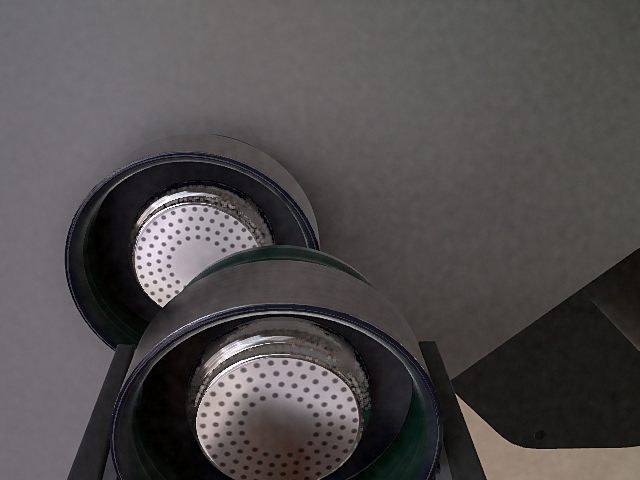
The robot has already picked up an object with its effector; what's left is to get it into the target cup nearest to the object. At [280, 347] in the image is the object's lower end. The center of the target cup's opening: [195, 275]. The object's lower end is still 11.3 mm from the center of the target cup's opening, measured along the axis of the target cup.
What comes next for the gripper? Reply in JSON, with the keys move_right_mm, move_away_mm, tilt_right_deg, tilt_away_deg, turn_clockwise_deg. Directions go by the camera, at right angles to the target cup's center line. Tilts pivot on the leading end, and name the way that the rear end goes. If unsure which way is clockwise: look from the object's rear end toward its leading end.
{"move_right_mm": -24.7, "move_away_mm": -11.7, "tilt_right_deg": 0, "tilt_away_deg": 1, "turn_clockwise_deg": 0}

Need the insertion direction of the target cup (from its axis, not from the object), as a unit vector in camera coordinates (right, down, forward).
[-0.05, -0.40, 0.91]

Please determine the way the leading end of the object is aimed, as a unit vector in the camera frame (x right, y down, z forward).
[-0.06, -0.40, 0.92]
